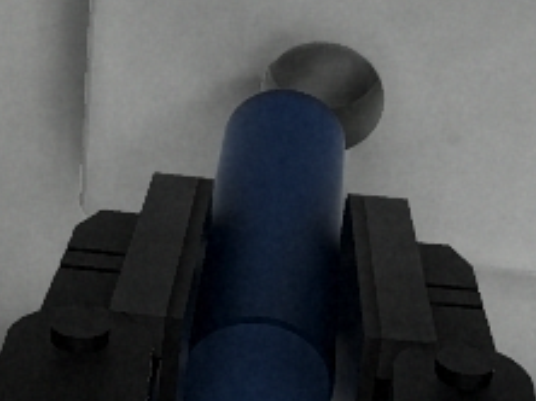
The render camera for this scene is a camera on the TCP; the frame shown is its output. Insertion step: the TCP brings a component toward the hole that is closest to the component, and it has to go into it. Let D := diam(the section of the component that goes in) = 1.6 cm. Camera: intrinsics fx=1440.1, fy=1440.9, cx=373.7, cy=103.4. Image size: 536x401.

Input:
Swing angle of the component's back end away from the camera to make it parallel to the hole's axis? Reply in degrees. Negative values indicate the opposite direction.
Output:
-1
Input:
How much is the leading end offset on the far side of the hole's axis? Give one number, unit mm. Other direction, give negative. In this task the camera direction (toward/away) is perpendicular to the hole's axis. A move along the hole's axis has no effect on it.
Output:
2.5
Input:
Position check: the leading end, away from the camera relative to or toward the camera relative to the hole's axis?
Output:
away
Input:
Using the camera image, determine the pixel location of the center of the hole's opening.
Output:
(321, 99)
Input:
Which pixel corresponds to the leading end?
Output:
(284, 141)
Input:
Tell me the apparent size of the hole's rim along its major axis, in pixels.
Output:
123
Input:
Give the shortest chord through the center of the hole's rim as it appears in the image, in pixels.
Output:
109
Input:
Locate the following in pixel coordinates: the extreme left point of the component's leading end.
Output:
(223, 135)
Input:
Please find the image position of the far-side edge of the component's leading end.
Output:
(279, 192)
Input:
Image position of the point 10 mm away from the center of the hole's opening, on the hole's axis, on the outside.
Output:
(319, 133)
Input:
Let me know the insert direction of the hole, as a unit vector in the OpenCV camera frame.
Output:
[0.00, -0.45, 0.89]
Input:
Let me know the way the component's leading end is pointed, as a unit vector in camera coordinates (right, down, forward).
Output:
[0.00, -0.47, 0.88]
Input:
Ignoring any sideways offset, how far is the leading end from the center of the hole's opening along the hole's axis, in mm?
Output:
8.4 mm
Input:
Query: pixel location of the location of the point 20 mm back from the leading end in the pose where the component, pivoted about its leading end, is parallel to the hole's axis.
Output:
(274, 220)
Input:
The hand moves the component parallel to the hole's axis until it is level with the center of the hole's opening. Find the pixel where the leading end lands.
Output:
(287, 112)
